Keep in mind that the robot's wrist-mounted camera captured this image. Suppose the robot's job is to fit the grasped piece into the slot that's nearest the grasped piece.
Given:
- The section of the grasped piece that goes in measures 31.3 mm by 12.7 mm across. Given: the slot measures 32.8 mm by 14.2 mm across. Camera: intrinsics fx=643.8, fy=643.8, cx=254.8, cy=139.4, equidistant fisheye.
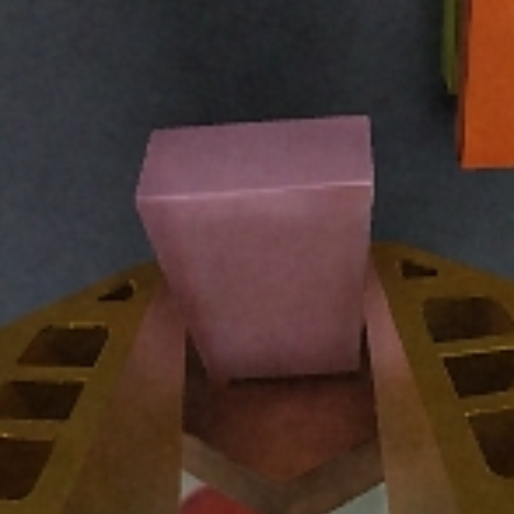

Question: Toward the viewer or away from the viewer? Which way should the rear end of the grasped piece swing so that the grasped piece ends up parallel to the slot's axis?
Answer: Away
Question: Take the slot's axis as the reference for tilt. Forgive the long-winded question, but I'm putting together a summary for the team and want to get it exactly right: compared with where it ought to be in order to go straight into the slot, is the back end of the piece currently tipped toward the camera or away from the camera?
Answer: Toward
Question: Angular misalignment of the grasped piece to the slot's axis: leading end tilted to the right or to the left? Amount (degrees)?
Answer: 0 degrees
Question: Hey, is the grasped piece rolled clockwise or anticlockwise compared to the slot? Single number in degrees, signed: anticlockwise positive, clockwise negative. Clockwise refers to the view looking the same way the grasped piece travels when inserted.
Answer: +2
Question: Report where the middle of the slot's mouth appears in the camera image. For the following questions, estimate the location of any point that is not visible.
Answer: [287, 356]
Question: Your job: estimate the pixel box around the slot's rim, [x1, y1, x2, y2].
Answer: [207, 326, 366, 385]
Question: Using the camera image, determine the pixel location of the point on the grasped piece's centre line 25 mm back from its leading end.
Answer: [276, 294]
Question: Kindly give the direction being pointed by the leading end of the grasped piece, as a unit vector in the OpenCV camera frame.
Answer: [0.10, 0.68, 0.73]
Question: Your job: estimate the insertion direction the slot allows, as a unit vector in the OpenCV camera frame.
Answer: [0.12, 0.80, 0.58]
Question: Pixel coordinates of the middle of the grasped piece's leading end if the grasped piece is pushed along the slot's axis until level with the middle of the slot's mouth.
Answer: [285, 356]
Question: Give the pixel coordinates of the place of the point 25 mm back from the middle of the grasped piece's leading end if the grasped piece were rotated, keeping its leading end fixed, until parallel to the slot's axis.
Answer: [273, 273]
